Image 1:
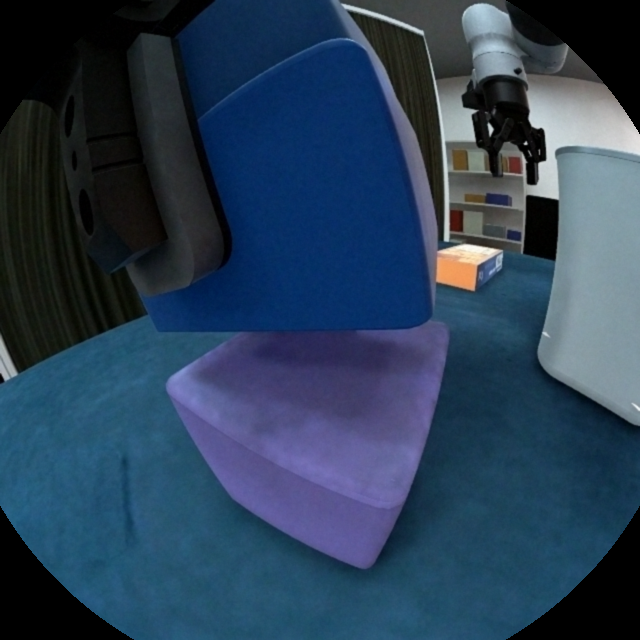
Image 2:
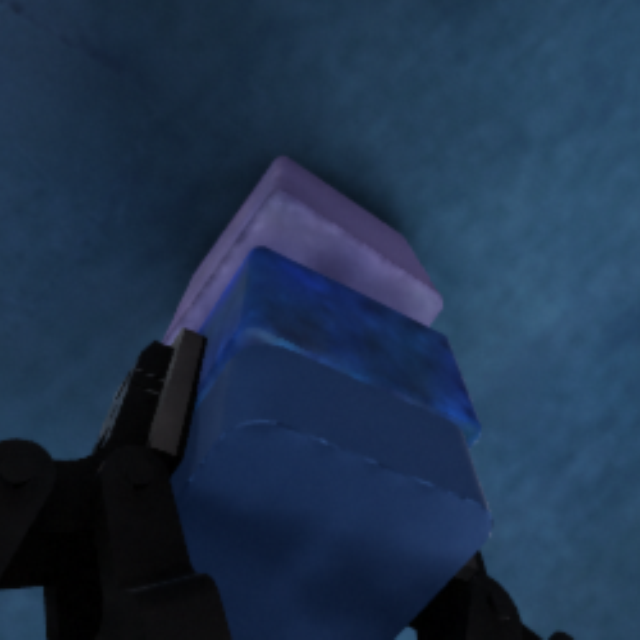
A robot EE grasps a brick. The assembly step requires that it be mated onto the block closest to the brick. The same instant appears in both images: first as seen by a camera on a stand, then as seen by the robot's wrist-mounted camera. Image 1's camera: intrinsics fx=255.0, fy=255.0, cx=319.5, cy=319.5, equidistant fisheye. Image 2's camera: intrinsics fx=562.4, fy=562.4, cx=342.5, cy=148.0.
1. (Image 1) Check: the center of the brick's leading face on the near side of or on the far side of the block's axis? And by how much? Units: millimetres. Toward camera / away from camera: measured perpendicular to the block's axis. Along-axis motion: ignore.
Far side, 1 mm
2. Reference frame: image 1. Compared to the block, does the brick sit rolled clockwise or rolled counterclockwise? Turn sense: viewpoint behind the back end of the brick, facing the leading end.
Counterclockwise
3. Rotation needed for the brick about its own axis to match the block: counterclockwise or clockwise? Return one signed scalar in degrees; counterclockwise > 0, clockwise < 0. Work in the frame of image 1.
-4
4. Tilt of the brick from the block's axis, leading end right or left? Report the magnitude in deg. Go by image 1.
Right, 11°
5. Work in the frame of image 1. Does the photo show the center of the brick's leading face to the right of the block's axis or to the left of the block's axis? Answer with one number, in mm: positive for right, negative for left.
0
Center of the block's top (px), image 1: (319, 350)
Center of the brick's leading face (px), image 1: (310, 267)
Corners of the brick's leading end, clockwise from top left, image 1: (153, 332), (280, 253), (437, 226), (433, 330)
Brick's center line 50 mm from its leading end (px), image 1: (255, 92)
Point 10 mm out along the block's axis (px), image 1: (316, 319)
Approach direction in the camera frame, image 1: [0.08, 0.91, 0.42]
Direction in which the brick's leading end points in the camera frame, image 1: [0.27, 0.87, 0.41]
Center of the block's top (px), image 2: (302, 333)
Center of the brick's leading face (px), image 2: (299, 375)
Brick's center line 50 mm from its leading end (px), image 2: (301, 555)
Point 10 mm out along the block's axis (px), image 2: (302, 349)
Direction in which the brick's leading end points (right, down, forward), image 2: [-0.08, -0.35, 0.94]
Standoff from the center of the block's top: 24 mm
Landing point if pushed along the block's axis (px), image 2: (298, 334)
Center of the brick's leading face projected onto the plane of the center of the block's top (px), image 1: (318, 348)
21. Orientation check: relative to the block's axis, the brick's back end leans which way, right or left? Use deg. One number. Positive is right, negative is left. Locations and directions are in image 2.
0
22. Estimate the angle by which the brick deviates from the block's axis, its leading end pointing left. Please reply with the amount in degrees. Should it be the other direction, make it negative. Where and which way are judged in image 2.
0
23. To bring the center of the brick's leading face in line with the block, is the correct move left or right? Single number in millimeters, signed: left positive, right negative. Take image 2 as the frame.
-1
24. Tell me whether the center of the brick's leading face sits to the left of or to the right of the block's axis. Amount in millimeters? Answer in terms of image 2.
Left, 1 mm
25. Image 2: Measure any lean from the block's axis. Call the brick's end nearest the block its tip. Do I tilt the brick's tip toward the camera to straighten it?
No.
